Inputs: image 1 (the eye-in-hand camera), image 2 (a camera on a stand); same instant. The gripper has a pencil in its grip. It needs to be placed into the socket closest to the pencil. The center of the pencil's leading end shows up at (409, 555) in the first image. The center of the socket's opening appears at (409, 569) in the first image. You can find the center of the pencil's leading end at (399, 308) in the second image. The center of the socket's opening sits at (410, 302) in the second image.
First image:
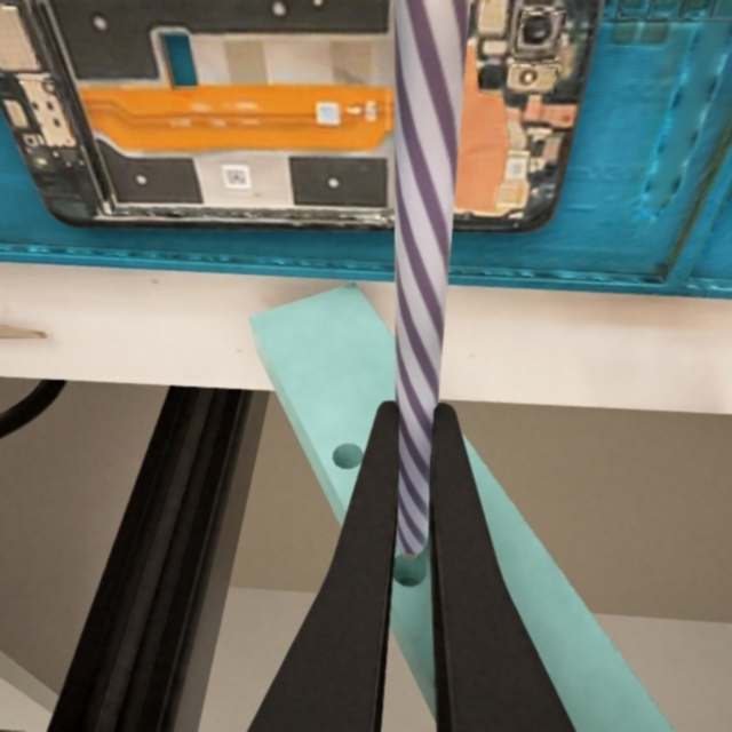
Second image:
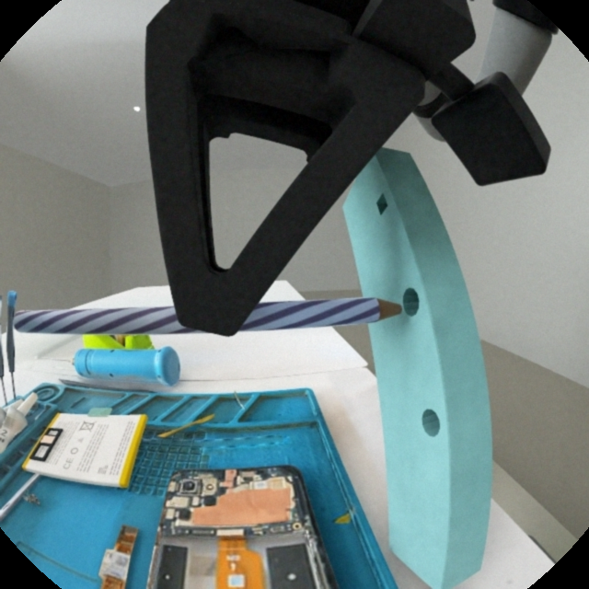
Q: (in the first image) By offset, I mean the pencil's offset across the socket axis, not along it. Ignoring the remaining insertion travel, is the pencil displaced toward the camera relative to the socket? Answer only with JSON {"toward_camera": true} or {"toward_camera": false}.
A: {"toward_camera": false}
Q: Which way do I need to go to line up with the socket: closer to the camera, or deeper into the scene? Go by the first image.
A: Closer to the camera.
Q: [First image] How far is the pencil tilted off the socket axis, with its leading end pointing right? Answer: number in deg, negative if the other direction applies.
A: 0.1
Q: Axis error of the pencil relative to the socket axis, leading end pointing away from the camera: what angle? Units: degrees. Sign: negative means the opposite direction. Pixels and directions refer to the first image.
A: 0.6
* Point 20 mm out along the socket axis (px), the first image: (410, 531)
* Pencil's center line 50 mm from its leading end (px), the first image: (413, 438)
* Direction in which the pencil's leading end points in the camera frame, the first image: [0.04, 0.66, 0.75]
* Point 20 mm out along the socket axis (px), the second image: (352, 306)
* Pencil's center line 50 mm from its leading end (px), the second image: (228, 319)
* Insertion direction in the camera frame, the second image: [0.98, -0.05, 0.17]
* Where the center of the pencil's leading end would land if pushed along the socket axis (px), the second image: (410, 307)
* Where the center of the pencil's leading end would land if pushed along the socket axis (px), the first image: (409, 562)
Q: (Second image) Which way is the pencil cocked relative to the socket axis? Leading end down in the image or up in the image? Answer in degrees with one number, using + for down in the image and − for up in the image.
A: 0.6
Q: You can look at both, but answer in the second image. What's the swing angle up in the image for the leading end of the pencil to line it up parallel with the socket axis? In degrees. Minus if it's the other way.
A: 0.6
